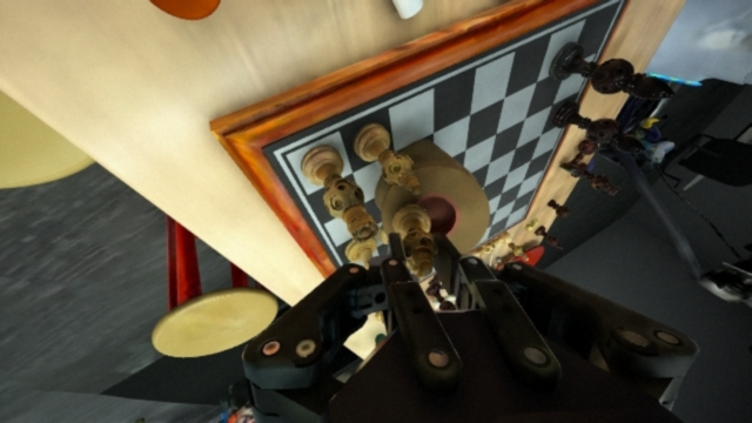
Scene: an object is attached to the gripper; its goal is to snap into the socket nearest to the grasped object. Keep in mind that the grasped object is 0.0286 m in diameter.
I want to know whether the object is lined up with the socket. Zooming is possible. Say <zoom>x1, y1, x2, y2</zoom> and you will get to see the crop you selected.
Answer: <zoom>310, 140, 470, 300</zoom>
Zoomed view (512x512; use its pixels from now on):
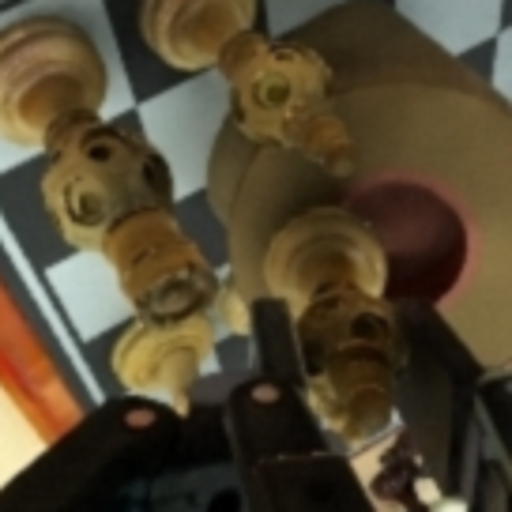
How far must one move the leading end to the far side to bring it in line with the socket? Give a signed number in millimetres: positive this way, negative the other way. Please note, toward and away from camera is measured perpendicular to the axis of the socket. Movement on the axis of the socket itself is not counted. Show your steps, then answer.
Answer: Leading end at (323, 260), socket at (394, 249)
Gap along the axis ≈ 3.2 mm
Pushed straight in, it lands at (324, 255)
Its miss has a component of 7.4 px to the far side
Scale that way ≈ 3.86 px/mm
Offset = 7.4 / 3.86 = 1.9 mm
=> -1.9
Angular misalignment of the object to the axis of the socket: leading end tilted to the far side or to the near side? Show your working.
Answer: If it were straight, the object would be seen about 24° from end-on
It's seen about 22° from end-on
Its tail end leans 24 - 22 = 2° to the near side, so its leading end points to the far side
=> Far side
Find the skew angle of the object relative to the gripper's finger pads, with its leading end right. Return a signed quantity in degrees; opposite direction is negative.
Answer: 2
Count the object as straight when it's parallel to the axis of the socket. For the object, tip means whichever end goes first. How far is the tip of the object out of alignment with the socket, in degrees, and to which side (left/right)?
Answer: 9 degrees, left
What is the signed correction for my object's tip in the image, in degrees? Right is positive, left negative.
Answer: 9°
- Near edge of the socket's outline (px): (396, 181)
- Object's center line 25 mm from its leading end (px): (338, 304)
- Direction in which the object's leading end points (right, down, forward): [0.01, -0.33, 0.94]
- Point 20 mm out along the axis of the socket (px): (398, 286)
